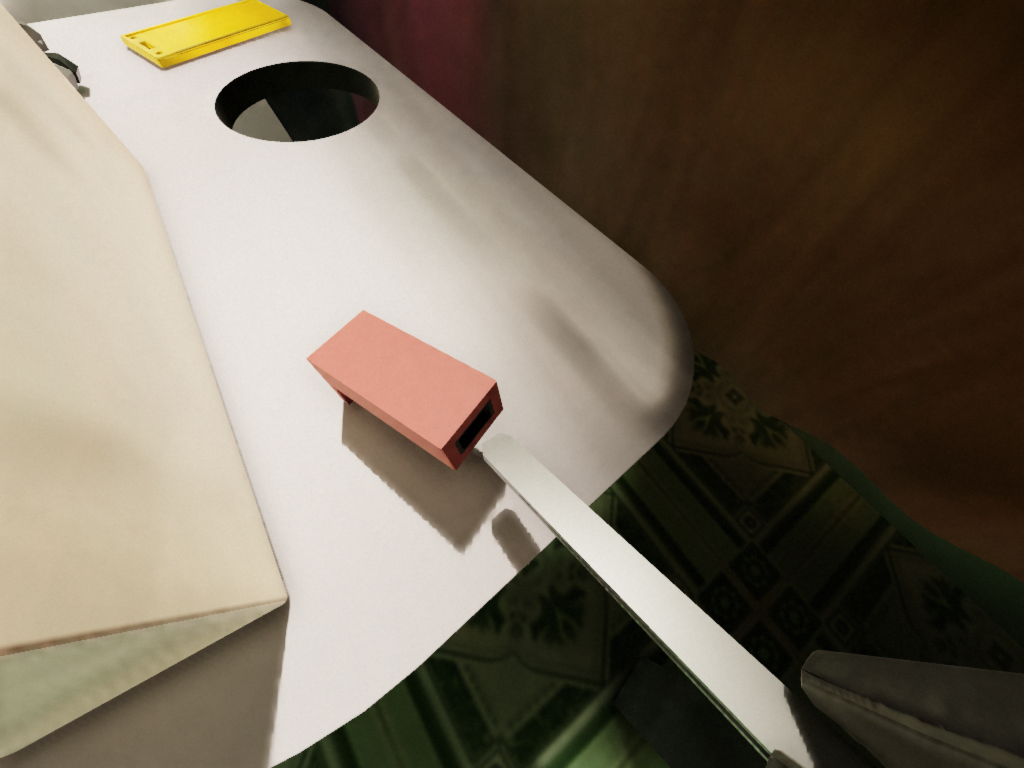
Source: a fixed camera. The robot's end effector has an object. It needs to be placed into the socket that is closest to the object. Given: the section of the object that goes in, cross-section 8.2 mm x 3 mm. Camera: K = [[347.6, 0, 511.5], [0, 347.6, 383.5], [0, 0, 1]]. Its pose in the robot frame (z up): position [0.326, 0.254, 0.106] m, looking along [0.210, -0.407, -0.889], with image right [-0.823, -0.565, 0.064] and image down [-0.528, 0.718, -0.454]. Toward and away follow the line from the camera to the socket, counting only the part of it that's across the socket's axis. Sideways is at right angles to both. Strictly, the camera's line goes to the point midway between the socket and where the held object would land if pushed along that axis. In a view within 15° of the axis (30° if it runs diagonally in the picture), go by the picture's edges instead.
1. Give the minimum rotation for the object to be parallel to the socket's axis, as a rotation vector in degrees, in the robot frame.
[3, -8, 14]
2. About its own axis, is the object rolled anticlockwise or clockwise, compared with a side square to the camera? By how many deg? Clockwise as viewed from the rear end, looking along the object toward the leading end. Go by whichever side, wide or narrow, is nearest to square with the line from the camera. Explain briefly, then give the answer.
Across its leading end, its midline runs from [479, 448] to [501, 432]
Square to the camera, that would run from [480, 450] to [500, 430]
So it's rolled about 19° clockwise
Answer: clockwise, 19°
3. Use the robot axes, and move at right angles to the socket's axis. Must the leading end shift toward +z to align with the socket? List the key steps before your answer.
Move toward the bottom of the picture ≈ -0.9 mm, along [-0.05, 0.96, -0.27]
Move further from the camera ≈ -4.0 mm, along [-0.19, -0.27, -0.94]
z: -0.9 × -0.27 + -4.0 × -0.94 = 4.0 mm
Answer: yes
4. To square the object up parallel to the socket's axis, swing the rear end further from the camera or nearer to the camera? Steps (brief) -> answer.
If it were straight, the object would be seen about 69° from end-on
It's seen about 58° from end-on
Its rear end leans 69 - 58 = 11° nearer to the camera, so its leading end points further from the camera
Answer: further
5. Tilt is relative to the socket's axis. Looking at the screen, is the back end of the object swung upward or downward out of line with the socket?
downward
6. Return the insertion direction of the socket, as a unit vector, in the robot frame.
[0.98, 0.00, -0.20]
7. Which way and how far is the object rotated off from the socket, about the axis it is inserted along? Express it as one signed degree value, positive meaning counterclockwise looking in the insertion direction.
-9°
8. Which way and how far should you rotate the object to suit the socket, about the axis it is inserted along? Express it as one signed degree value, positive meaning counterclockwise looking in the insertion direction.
+9°
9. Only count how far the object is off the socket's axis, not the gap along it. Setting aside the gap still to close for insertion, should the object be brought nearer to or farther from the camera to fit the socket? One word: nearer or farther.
nearer
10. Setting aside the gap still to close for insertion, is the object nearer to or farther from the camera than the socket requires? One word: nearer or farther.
farther
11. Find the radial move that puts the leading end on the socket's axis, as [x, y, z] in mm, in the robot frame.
[0.8, 0.2, 4.0]
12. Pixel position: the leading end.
[490, 440]
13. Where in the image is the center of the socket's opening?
[475, 427]
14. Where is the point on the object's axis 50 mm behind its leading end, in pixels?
[683, 634]
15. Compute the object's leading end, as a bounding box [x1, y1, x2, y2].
[478, 430, 501, 451]
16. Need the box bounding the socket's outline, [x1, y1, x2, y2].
[458, 403, 491, 450]
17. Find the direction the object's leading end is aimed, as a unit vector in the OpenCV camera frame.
[-0.64, -0.51, 0.58]
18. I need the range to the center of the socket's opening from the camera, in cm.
8.2 cm
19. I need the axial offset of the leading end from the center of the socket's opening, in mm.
3.3 mm
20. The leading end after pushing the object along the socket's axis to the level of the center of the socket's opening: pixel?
[479, 433]
